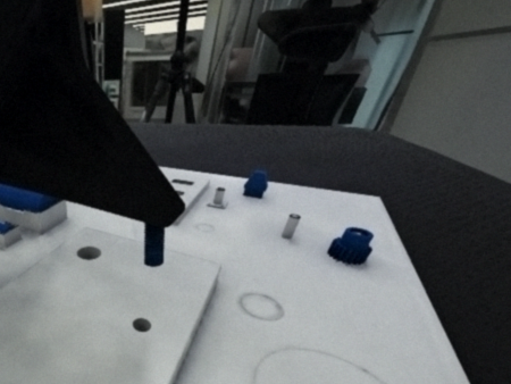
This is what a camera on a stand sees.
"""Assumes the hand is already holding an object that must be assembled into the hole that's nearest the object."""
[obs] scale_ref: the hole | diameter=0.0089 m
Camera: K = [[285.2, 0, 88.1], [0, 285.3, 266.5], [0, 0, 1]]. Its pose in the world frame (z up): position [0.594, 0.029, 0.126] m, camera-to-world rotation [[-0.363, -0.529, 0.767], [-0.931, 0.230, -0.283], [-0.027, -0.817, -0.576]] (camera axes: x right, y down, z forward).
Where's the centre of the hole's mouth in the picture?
[141, 324]
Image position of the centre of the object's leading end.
[153, 262]
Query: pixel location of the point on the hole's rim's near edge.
[141, 331]
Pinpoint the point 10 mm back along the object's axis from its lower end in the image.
[154, 241]
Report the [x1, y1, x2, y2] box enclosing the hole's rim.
[132, 318, 151, 331]
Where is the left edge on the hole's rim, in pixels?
[132, 323]
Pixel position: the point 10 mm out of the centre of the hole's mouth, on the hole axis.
[143, 310]
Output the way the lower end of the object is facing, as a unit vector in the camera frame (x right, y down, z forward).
[0.08, 0.90, 0.43]
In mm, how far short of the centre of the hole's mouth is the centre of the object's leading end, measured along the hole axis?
35.3 mm
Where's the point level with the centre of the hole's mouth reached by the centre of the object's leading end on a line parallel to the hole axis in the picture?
[146, 320]
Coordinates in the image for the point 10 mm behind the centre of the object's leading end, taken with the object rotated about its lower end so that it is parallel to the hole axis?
[156, 242]
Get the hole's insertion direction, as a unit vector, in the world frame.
[0.00, 0.00, -1.00]
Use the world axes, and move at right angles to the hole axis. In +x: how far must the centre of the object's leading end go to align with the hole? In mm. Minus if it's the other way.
-1.8
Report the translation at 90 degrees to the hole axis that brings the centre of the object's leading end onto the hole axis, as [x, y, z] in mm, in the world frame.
[-1.8, 3.7, 0.0]
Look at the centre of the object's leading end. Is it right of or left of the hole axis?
Right
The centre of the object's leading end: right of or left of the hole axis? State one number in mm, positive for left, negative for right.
-2.0
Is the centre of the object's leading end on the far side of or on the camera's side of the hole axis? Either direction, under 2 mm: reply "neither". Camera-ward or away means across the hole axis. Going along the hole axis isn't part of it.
Far side
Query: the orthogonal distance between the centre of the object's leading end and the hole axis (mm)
4.1
